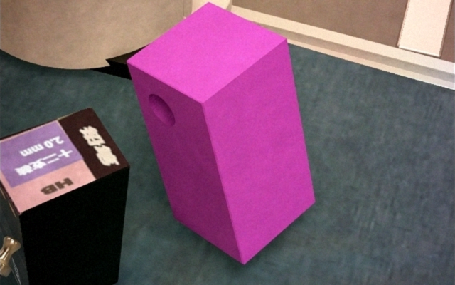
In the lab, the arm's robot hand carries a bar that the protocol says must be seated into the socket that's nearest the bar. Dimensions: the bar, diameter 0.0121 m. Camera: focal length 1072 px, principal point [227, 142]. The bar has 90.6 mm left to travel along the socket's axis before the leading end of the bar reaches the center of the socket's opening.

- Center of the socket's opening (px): [161, 110]
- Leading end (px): [14, 239]
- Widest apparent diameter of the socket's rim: 39 px
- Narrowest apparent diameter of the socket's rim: 15 px
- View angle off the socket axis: 66 degrees
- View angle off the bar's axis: 87 degrees
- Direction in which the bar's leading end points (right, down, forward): [0.51, -0.83, 0.23]
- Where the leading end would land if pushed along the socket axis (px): [167, 121]

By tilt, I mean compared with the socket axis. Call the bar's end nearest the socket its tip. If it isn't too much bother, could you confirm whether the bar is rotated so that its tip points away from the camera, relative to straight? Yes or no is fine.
No

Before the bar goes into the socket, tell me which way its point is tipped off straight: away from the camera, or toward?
Toward

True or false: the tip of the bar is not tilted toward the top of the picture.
False

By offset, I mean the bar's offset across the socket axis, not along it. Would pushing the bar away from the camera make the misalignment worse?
Yes

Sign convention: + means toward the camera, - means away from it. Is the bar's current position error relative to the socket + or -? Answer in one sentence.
The error is -.
